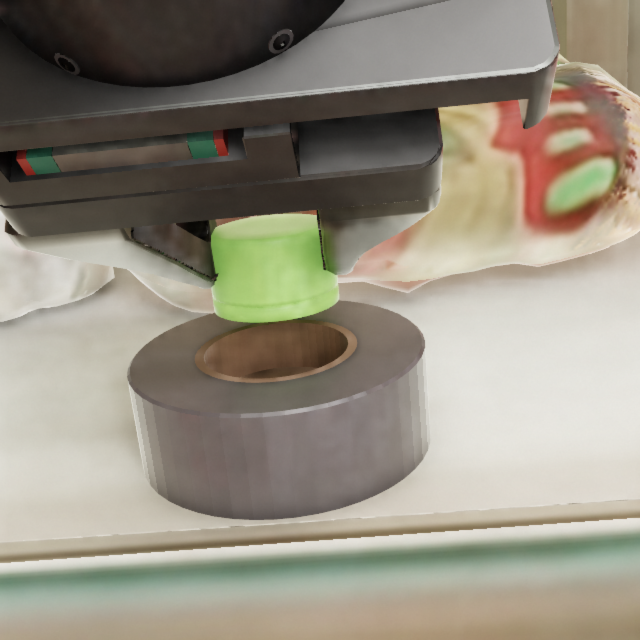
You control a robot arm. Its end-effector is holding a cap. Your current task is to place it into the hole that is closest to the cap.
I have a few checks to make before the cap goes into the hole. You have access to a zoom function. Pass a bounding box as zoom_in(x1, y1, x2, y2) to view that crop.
zoom_in(150, 200, 390, 440)
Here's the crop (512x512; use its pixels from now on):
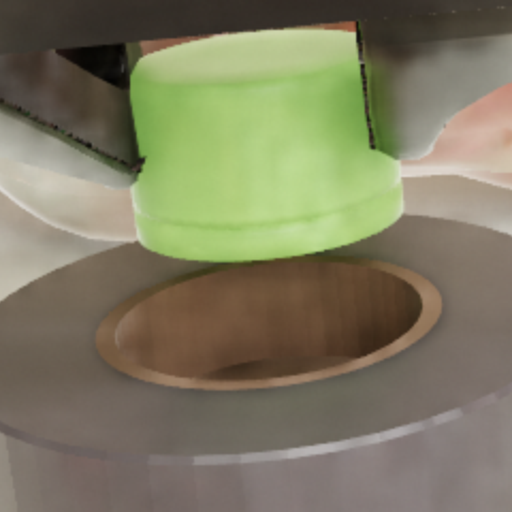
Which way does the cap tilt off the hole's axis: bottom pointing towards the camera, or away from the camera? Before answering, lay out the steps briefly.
Bottom at (271, 222)
10 mm back along its center line: (261, 135)
If it were straight, that would be at (261, 136)
The difference has a component of 1.2 px away from the camera
At about 2.64 px/mm, that's 1.2 / 2.64 = 0.5 mm
Its rear end leans asin(0.5 / 10) = 3° that way, so its bottom points towards the camera
Final answer: Towards
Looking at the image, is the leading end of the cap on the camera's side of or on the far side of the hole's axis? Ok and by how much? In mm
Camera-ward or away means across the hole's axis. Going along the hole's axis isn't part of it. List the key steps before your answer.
Bottom at (271, 222), hole at (268, 317)
Gap along the axis ≈ 4.7 mm
Pushed straight in, it lands at (275, 262)
Its miss has a component of 53.3 px away from the camera
Scale that way ≈ 3.31 px/mm
Offset = 53.3 / 3.31 = 16.1 mm
Final answer: 16.1 mm to the far side
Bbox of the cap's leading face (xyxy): [137, 184, 403, 265]
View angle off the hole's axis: 68°
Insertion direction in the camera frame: [0.09, 0.93, 0.35]
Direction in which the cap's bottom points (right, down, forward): [0.10, 0.95, 0.30]
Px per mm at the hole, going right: 9.6
